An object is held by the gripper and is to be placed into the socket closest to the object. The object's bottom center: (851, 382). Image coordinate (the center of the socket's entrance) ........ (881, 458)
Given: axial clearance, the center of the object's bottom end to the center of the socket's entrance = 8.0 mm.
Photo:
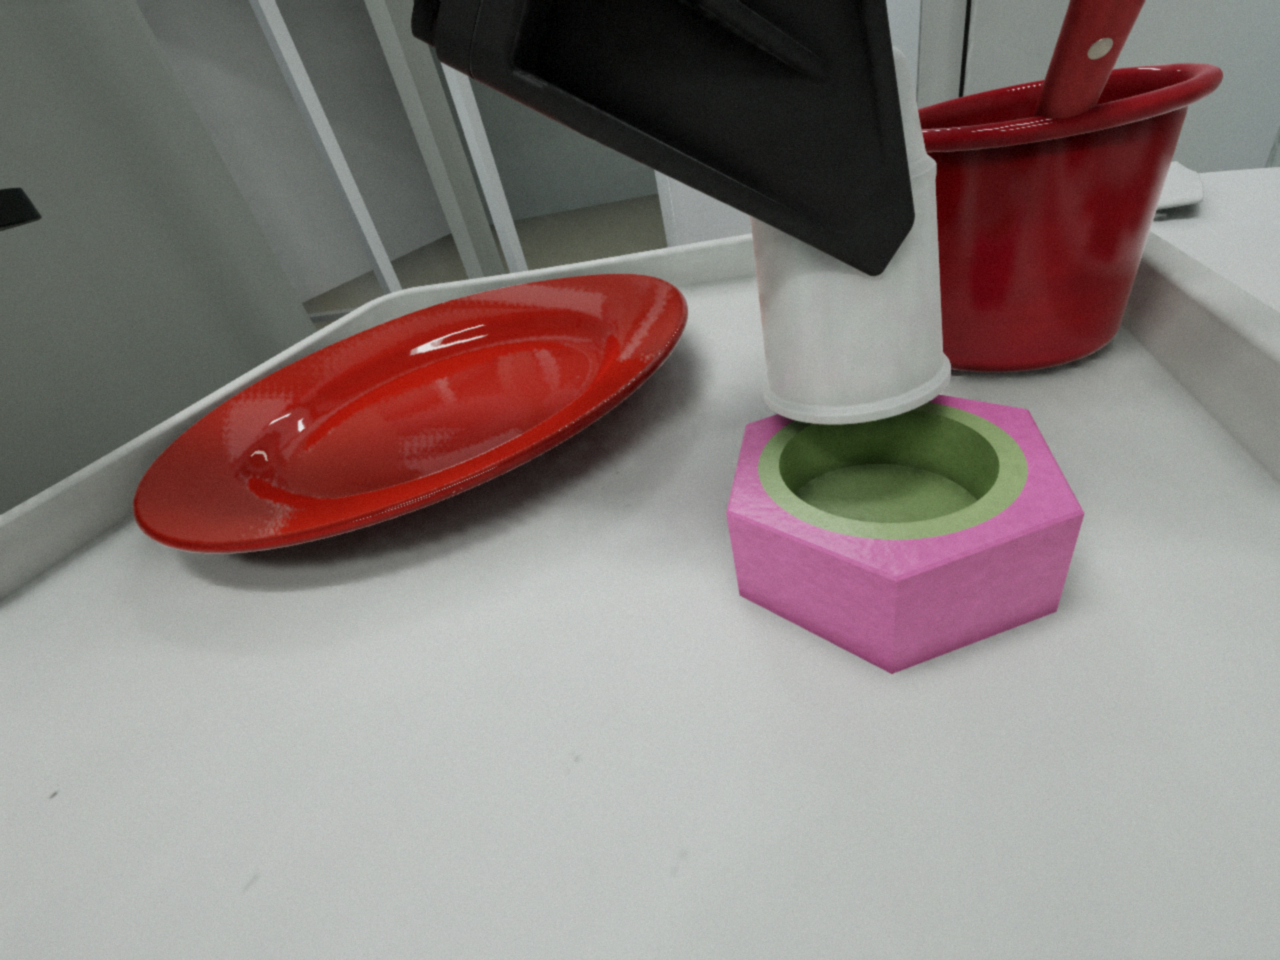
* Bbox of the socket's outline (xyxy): [778, 408, 999, 523]
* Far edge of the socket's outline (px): (880, 408)
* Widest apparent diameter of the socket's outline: 221 px
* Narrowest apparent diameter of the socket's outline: 114 px
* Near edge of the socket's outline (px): (883, 523)
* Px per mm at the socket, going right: 4.6
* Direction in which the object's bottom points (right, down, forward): [0.26, 0.83, 0.50]
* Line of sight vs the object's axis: 65 degrees
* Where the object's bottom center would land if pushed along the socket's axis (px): (852, 409)
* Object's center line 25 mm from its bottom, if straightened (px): (851, 288)
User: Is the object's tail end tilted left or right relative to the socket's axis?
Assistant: Left
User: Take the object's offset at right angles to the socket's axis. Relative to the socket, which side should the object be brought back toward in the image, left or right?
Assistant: Right
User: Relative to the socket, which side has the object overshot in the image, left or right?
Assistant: Left
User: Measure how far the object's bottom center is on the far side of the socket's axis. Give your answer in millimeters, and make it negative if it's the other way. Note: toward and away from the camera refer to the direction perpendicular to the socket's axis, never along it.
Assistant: +23.7
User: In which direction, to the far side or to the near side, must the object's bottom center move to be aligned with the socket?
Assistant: Near side
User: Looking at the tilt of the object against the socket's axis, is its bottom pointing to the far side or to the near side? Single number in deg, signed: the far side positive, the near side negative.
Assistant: -2
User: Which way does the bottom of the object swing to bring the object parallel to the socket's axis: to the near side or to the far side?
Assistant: Far side
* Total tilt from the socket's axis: 4 degrees
